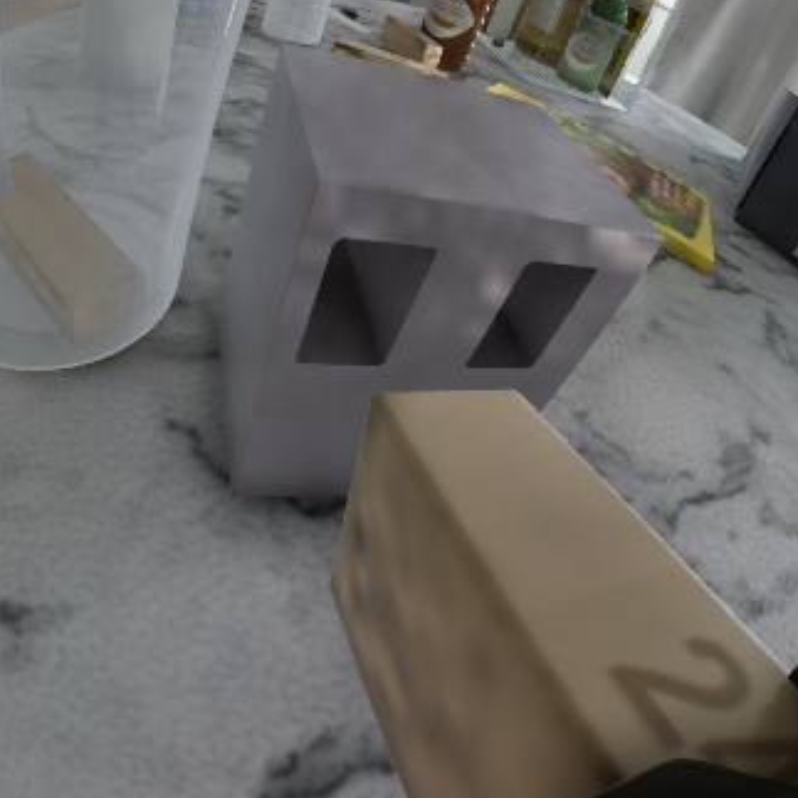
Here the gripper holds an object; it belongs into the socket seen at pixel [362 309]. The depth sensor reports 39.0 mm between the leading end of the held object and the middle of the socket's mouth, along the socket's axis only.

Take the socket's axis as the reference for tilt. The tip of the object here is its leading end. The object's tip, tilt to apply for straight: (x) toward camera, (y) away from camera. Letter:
x
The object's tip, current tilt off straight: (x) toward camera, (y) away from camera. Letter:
y
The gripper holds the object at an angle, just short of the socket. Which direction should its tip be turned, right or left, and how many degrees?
Right, 8 degrees
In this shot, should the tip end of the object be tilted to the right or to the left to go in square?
It should be tilted to the right.
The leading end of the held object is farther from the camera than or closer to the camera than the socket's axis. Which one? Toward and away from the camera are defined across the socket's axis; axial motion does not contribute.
Closer
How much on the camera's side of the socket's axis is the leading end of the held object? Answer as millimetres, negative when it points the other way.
+14.0
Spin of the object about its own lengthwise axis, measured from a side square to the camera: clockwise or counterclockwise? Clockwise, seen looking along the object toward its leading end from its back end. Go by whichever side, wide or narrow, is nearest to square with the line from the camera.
Clockwise
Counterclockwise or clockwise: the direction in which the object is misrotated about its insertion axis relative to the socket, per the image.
counterclockwise
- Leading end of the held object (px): (416, 495)
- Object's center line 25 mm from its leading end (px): (538, 716)
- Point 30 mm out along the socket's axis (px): (413, 475)
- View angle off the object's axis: 48°
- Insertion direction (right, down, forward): [-0.22, -0.64, 0.74]
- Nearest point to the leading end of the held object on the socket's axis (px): (433, 539)
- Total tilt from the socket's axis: 20°
